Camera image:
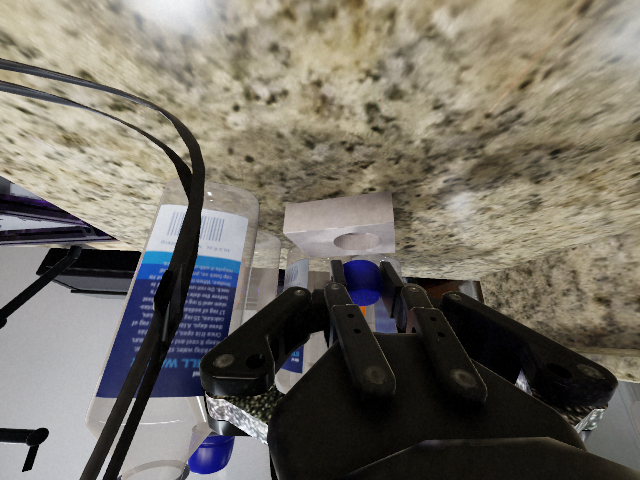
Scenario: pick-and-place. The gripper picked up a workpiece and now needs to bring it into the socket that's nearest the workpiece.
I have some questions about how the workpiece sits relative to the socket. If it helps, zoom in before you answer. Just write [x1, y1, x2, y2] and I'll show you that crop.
[280, 210, 390, 320]
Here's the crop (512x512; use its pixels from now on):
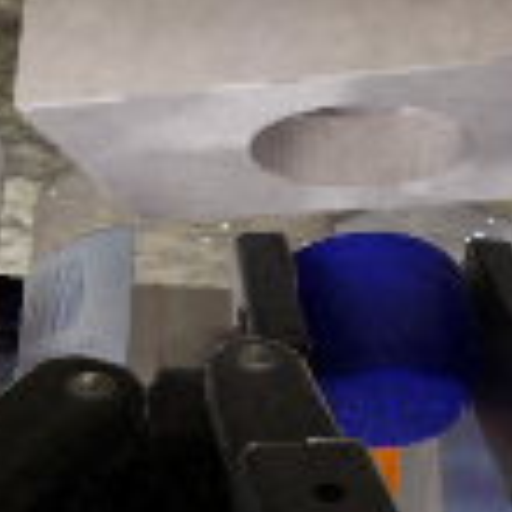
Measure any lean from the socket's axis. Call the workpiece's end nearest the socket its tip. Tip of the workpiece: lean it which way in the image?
Right
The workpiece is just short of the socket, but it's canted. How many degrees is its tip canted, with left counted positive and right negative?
+4°
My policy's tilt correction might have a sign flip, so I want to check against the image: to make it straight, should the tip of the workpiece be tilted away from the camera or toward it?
The tip should be tilted toward the camera.
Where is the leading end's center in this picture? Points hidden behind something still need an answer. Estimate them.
(364, 282)
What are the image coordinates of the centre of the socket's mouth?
(360, 149)
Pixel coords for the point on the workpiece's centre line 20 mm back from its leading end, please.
(375, 399)
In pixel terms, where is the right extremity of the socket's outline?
(475, 147)
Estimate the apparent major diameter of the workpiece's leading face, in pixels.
195 px
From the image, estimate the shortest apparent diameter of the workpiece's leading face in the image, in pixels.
106 px
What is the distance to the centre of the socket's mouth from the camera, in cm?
17.9 cm
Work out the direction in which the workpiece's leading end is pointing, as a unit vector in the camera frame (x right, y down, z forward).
[0.02, -0.76, 0.65]
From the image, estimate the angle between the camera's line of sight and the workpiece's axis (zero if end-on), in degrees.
57°
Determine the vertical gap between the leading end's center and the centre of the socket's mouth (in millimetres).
21.8 mm
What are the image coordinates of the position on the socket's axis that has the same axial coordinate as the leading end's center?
(363, 279)
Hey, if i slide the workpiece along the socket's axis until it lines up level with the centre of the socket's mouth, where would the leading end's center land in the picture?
(361, 154)
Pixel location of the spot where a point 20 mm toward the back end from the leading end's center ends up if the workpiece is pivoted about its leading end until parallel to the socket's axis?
(367, 412)
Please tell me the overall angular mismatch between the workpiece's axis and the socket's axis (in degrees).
18°
